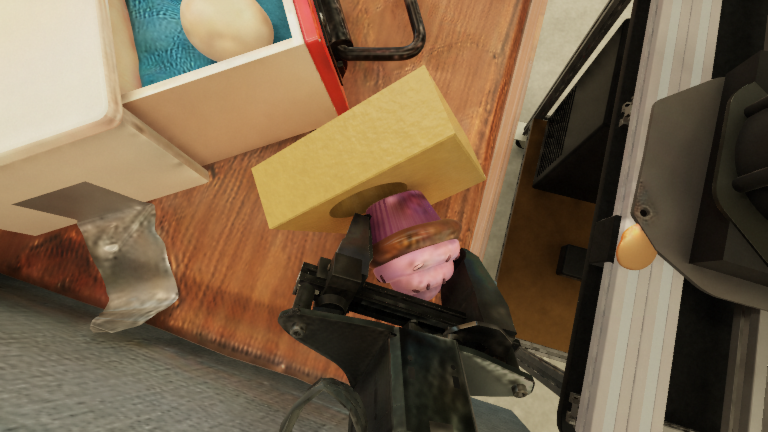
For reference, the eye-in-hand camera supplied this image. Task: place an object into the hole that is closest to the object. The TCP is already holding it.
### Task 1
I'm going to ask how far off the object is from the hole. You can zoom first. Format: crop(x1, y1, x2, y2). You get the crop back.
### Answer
crop(330, 130, 510, 310)
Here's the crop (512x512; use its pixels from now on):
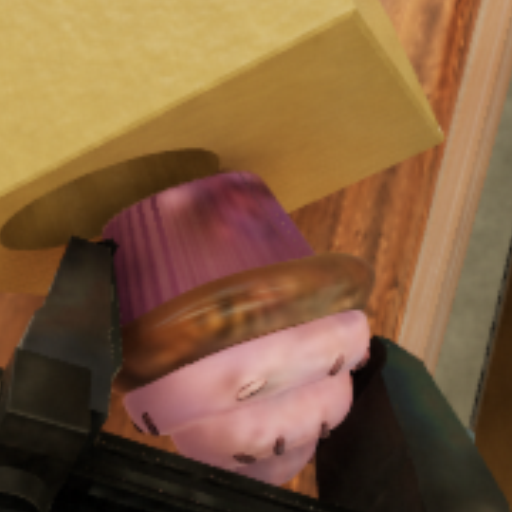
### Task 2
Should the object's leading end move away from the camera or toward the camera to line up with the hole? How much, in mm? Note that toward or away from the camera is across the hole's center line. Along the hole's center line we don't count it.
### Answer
Toward, 13.5 mm
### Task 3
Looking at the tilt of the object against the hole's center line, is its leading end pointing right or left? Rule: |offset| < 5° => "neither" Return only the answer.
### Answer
neither
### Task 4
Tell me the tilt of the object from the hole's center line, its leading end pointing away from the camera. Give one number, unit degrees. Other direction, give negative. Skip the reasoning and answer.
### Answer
-2
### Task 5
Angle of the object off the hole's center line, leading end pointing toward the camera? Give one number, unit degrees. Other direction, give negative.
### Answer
2
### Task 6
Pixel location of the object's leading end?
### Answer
[179, 202]
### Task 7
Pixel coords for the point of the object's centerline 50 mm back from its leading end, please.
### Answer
[275, 467]
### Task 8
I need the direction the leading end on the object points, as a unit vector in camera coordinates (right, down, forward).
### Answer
[-0.33, -0.93, 0.18]
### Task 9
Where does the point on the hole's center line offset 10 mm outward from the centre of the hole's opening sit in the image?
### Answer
[130, 256]
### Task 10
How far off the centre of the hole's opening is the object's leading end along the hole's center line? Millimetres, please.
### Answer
0.9 mm
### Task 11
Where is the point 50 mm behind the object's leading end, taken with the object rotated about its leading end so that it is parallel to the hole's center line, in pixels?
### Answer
[282, 465]
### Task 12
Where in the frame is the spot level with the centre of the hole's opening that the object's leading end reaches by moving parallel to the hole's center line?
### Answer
[178, 198]
